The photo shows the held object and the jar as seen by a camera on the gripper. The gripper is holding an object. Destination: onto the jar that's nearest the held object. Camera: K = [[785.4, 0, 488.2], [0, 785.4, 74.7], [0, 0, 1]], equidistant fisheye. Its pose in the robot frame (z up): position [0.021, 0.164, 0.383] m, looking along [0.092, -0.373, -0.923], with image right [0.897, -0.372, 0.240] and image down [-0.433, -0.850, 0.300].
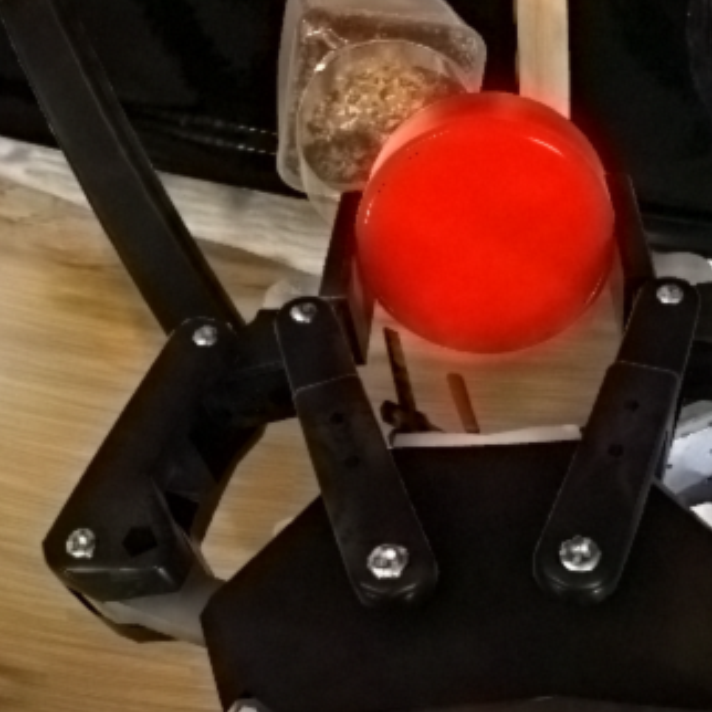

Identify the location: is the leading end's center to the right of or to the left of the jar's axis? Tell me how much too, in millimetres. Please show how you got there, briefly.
Leading end at x=487, y=207, jar at x=397, y=158
Gap along the axis ≈ 25.2 mm
Pushed straight on, it lands at x=465, y=164
Its miss has a component of 60.0 px right
Scale that way ≈ 3.83 px/mm
Offset = 60.0 / 3.83 = 15.7 mm
Answer: Right, 15.7 mm

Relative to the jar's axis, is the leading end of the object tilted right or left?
Right

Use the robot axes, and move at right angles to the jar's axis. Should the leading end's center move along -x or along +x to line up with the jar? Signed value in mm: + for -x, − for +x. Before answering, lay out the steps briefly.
Move right ≈ -15.7 mm, along [1.00, -0.05, 0.00]
Move to the far side ≈ -9.4 mm, along [-0.05, -1.00, 0.00]
x: -15.7 × 1.0 + -9.4 × -0.05 = -15.2 mm
Answer: 15.2

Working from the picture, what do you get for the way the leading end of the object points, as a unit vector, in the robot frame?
[0.21, -0.18, -0.96]

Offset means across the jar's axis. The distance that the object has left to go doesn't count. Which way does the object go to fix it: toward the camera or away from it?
Toward the camera, 9.4 mm.

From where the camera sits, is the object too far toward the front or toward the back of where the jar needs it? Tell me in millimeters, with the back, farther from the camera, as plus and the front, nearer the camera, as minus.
+9.4 mm

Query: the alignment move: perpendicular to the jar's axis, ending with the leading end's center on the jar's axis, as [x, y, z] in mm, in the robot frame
[-15.2, 10.1, 0.0]

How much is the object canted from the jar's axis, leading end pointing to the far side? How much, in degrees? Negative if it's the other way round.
10

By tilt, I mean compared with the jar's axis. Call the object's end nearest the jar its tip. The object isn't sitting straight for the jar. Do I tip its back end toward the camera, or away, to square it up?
Away

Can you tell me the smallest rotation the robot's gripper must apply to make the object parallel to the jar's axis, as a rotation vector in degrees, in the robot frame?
[11, 12, 0]

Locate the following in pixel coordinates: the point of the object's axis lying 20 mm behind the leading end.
x=485, y=244

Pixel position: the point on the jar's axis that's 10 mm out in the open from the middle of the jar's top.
x=402, y=175

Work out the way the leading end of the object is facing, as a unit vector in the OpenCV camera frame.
[0.03, -0.22, 0.97]

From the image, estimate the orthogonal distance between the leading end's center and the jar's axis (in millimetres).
18.2 mm
